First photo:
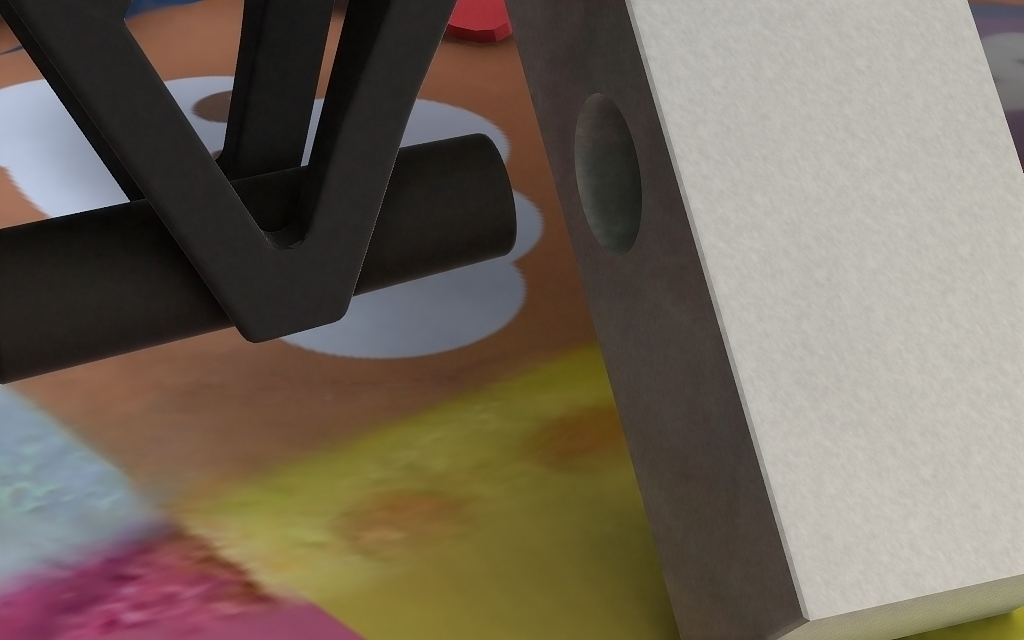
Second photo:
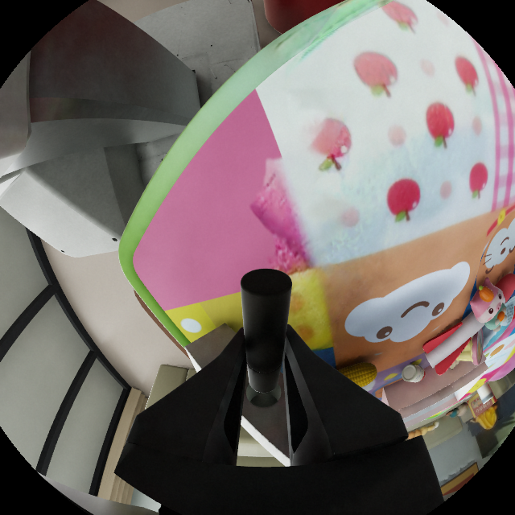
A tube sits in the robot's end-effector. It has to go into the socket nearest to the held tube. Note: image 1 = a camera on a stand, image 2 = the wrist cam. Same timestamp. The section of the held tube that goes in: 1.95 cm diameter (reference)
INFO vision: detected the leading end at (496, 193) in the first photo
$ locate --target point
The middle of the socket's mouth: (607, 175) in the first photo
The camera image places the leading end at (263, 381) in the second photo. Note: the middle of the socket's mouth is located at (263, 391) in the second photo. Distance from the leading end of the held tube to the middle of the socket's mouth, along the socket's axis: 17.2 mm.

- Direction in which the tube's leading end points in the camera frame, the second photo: [0.00, 0.90, 0.43]
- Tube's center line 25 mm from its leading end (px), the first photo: (329, 231)
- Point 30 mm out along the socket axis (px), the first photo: (412, 204)
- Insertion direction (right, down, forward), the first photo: [0.93, -0.16, 0.35]
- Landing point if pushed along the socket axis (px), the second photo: (263, 391)
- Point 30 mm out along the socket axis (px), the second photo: (263, 372)
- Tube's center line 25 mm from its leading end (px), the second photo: (264, 357)
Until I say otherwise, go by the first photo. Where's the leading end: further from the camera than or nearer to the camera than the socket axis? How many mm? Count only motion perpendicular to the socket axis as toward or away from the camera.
0.3 mm further
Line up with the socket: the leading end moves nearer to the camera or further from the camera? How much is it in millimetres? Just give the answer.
0.3 mm nearer
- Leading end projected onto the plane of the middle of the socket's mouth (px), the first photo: (606, 176)
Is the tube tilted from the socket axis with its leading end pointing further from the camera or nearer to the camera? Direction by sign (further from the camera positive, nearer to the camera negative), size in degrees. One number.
-3.7
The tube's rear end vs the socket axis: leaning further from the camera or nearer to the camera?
Further
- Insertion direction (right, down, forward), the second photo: [0.03, 0.86, 0.51]
